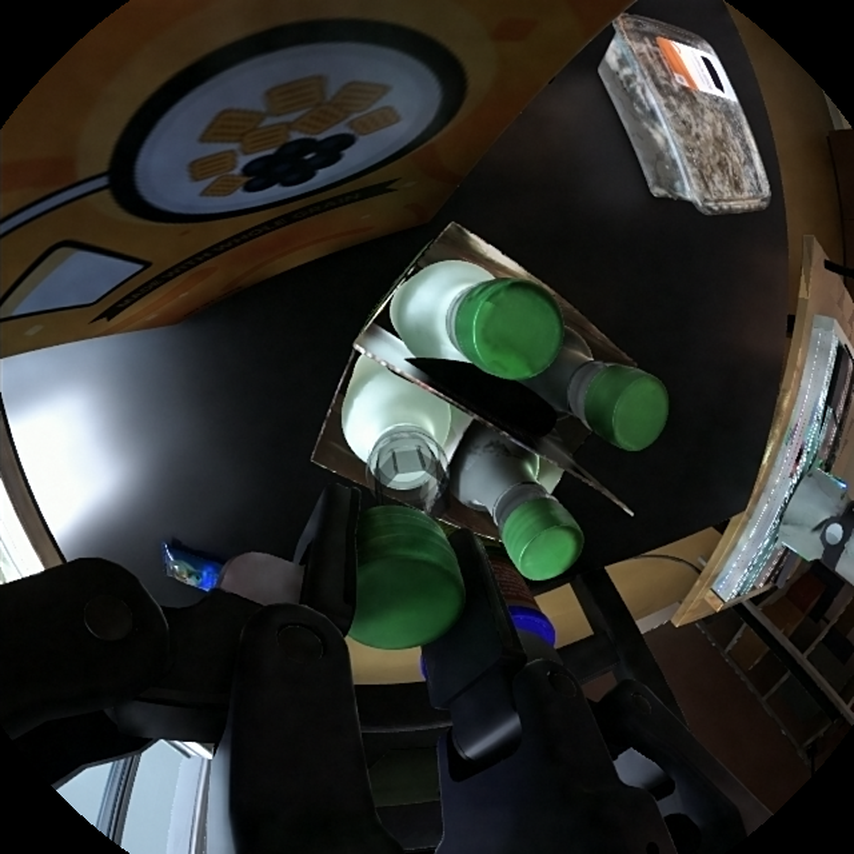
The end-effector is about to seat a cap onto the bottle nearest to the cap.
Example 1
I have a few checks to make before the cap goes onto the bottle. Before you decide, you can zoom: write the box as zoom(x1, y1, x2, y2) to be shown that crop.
zoom(240, 380, 500, 640)
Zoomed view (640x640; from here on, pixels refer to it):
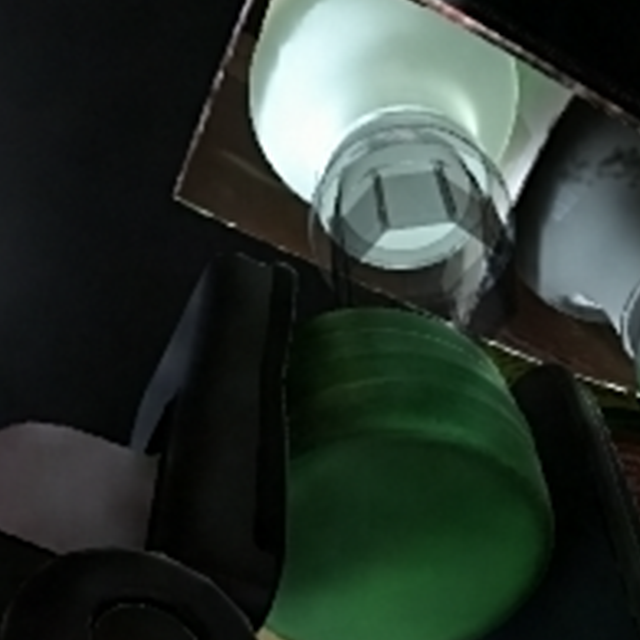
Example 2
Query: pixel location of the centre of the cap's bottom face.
(367,427)
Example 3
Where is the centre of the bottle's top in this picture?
(427,295)
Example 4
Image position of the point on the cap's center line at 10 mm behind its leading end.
(380,499)
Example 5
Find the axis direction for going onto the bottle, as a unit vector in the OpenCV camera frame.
[-0.15, -0.34, 0.93]
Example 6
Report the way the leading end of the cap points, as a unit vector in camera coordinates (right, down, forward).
[-0.19, -0.27, 0.94]
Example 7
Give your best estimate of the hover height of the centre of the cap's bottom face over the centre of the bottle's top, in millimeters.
21.1
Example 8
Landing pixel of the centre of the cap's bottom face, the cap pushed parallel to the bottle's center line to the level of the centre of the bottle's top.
(355,301)
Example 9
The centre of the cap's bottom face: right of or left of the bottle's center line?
Left
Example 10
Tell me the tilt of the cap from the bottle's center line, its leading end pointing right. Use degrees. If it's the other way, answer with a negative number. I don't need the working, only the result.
-3
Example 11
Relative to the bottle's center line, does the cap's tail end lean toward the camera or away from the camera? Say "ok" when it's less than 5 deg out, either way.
ok
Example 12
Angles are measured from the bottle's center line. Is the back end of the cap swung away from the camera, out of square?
No
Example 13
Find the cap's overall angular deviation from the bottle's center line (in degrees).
5
